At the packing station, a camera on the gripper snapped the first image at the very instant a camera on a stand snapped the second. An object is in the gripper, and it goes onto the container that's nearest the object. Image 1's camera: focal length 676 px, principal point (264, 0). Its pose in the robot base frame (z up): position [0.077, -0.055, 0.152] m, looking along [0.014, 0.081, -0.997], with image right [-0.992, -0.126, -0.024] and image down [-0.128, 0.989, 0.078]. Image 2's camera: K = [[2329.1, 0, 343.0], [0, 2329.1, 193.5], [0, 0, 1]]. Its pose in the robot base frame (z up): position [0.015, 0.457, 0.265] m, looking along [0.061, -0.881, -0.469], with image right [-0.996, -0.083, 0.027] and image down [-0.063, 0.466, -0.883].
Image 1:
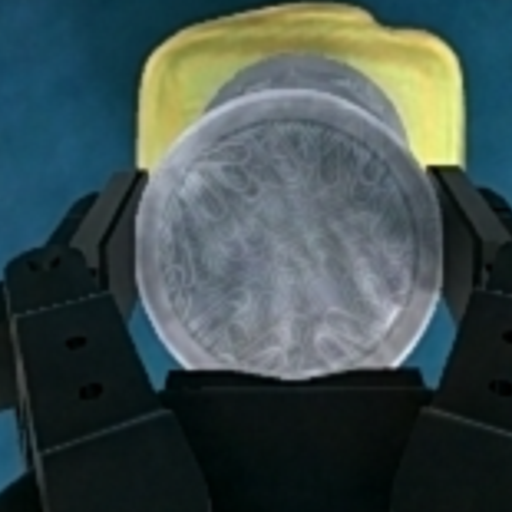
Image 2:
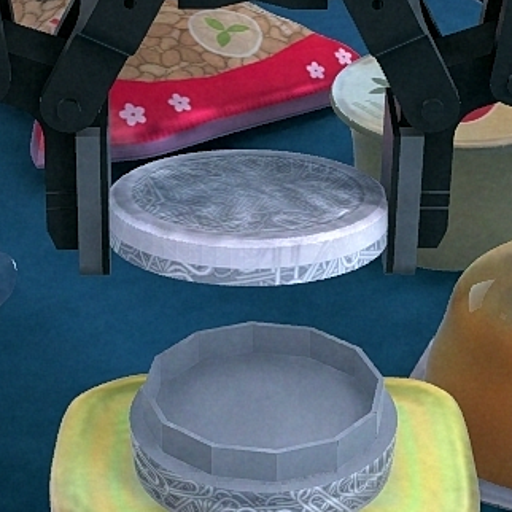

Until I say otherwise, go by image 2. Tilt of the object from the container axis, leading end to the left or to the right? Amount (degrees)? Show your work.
Leading end at (248, 233)
10 mm back along its center line: (248, 191)
If it were straight, that would be at (248, 194)
The difference has a component of 0.0 px to the right
At about 4.53 px/mm, that's 0.0 / 4.53 = 0.0 mm
Its rear end leans asin(0.0 / 10) = 0° that way
=> 0°
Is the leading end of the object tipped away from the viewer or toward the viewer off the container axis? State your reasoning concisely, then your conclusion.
If it were straight, the object would be seen about 61° from end-on
It's seen about 69° from end-on
Its rear end leans 69 - 61 = 8° away from the viewer, so its leading end points toward the viewer
=> Toward
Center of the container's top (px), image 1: (301, 173)
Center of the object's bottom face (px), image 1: (288, 235)
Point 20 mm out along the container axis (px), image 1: (303, 201)
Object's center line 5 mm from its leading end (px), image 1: (288, 241)
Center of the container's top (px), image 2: (264, 384)
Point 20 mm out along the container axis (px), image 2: (265, 309)
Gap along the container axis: 39.5 mm
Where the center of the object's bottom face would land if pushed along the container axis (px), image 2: (246, 383)
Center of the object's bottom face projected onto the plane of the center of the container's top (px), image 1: (286, 173)
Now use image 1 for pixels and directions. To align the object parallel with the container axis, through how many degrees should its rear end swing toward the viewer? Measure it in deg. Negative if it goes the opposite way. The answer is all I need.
-8
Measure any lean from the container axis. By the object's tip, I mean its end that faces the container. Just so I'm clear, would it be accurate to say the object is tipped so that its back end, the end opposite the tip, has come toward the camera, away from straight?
Yes
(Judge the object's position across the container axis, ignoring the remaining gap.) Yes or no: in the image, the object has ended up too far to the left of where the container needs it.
Yes
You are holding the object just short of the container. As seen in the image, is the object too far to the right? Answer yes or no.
No
